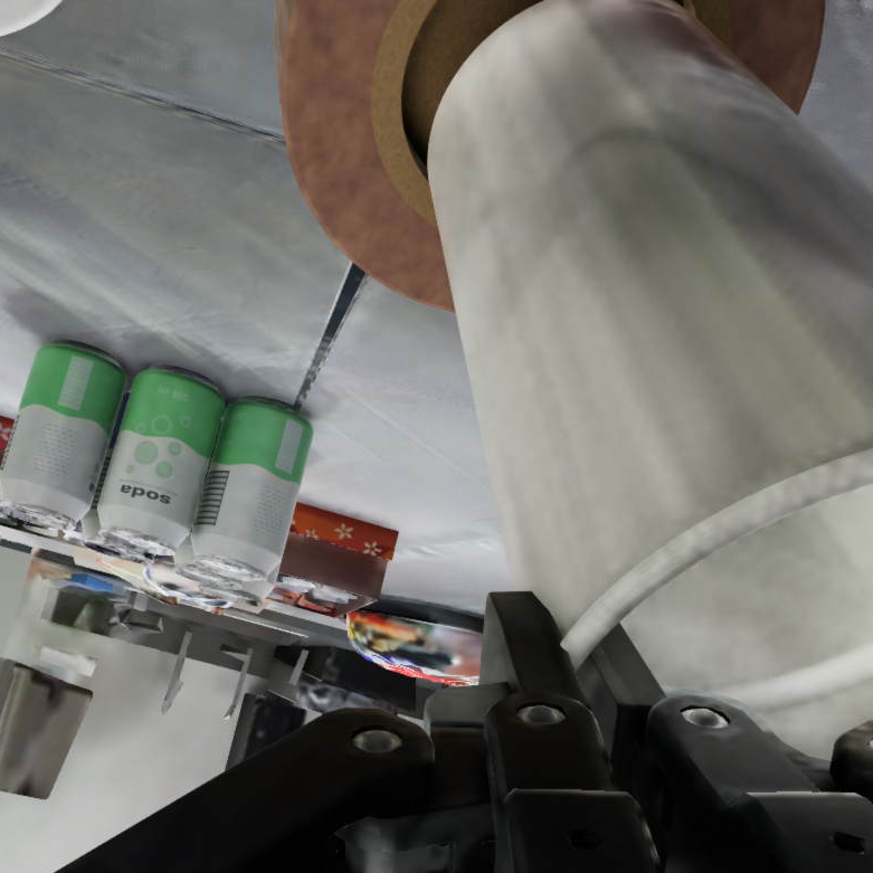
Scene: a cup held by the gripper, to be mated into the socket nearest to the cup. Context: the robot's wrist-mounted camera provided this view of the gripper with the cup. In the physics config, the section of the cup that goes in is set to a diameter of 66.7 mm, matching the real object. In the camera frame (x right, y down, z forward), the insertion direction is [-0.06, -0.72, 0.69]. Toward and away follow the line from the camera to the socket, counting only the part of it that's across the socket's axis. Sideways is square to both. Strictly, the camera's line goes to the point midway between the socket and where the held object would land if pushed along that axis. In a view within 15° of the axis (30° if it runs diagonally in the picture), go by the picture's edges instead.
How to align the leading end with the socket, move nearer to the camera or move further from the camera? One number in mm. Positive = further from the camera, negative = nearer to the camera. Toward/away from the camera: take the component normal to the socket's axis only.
-0.1
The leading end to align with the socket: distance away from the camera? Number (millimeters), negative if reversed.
-0.1
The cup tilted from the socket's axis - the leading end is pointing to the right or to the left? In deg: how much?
1° left
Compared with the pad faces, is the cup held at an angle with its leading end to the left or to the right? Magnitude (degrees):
8° left
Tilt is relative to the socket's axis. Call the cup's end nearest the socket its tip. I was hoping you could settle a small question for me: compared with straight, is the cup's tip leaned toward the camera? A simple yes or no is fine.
Yes
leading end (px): [571, 134]
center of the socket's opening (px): [549, 89]
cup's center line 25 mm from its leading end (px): [604, 196]
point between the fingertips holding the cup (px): [540, 653]
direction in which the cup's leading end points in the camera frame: [-0.12, -0.76, 0.64]
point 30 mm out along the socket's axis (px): [579, 148]
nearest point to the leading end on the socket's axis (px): [571, 134]
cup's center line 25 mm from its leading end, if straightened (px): [599, 190]
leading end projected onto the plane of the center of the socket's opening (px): [549, 89]
